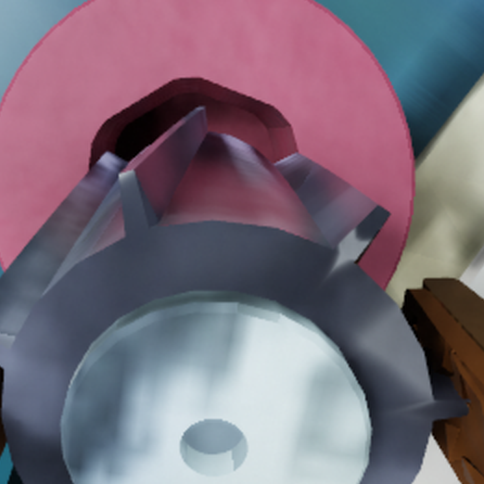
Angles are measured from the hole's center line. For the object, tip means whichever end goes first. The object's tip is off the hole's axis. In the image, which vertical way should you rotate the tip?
Down
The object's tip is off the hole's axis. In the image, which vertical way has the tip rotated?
Up
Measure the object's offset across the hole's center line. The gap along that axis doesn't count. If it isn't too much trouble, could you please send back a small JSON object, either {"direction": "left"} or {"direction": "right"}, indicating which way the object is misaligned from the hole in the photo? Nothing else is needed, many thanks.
{"direction": "right"}
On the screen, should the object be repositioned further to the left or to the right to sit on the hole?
It should be repositioned further to the left.
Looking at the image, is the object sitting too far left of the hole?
No
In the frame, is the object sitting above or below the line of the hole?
Below
